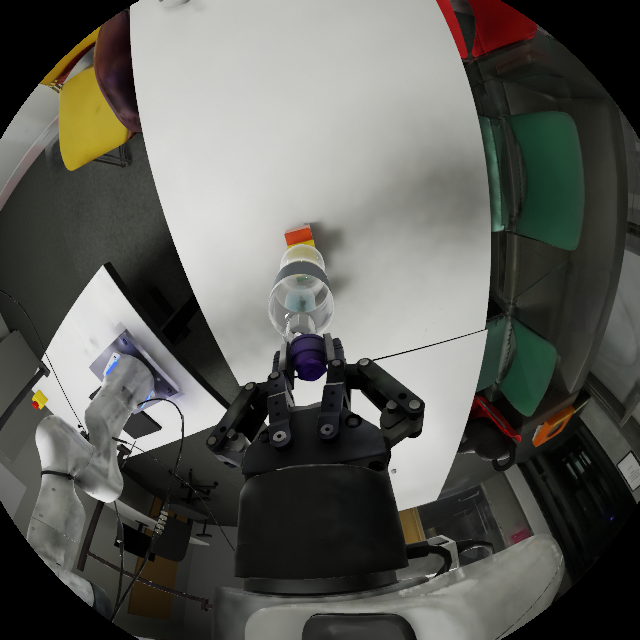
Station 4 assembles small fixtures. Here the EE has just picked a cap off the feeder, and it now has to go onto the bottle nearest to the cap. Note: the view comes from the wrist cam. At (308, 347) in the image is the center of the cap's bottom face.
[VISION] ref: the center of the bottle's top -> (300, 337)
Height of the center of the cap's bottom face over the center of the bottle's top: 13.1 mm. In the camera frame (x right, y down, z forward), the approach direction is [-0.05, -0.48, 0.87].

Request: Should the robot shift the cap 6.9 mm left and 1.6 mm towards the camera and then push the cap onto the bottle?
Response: No. Tilt the cap's rear end 3 deg left and 11 deg towards the camera, pivoting on its leading end. Then make that move, and slide it straight on.
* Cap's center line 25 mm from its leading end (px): (310, 369)
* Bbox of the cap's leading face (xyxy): [289, 333, 326, 359]
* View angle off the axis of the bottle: 33 deg
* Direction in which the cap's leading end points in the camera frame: [-0.10, -0.64, 0.76]
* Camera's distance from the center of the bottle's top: 22.6 cm
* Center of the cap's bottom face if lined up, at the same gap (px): (300, 345)
